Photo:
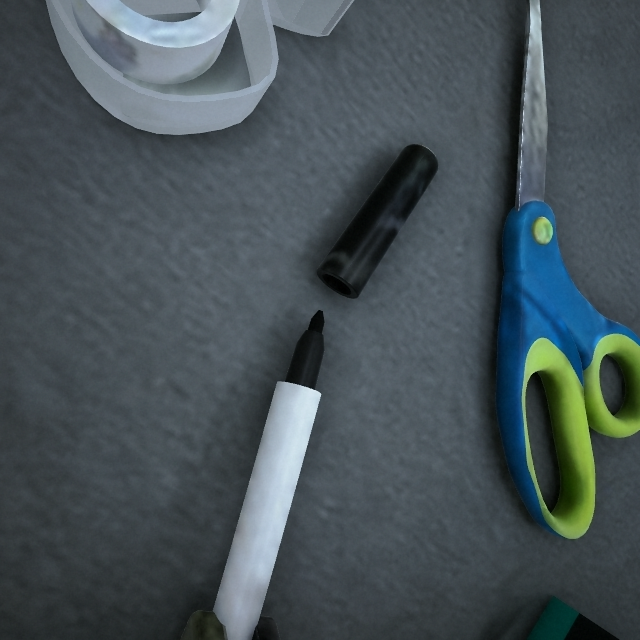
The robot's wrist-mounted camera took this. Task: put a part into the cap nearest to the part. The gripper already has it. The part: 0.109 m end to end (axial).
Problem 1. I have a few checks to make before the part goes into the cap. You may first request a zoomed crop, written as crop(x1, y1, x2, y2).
crop(210, 240, 400, 430)
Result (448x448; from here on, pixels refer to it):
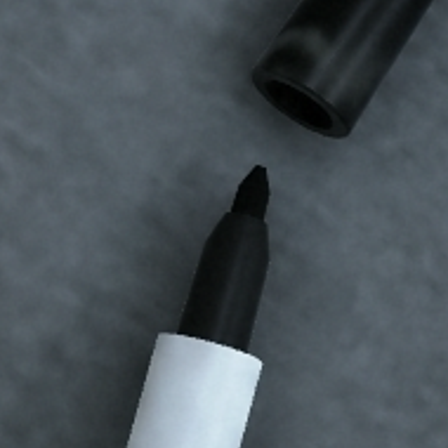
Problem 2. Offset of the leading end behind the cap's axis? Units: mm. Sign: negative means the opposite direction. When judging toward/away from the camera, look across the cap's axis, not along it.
-1.9
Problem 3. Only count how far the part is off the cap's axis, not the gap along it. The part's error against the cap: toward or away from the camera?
Toward
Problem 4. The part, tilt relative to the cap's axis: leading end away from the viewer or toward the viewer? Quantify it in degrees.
Away, 5 deg
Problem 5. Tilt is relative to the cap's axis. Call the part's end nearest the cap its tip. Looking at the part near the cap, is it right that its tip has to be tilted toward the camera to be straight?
Yes
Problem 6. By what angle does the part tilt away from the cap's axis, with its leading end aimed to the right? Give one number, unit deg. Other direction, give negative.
-17
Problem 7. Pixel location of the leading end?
(260, 167)
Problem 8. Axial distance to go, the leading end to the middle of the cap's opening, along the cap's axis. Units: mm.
9.7 mm
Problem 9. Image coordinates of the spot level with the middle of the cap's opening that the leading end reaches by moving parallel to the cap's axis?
(303, 103)
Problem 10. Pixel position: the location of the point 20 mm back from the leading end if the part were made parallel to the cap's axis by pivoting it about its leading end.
(169, 305)
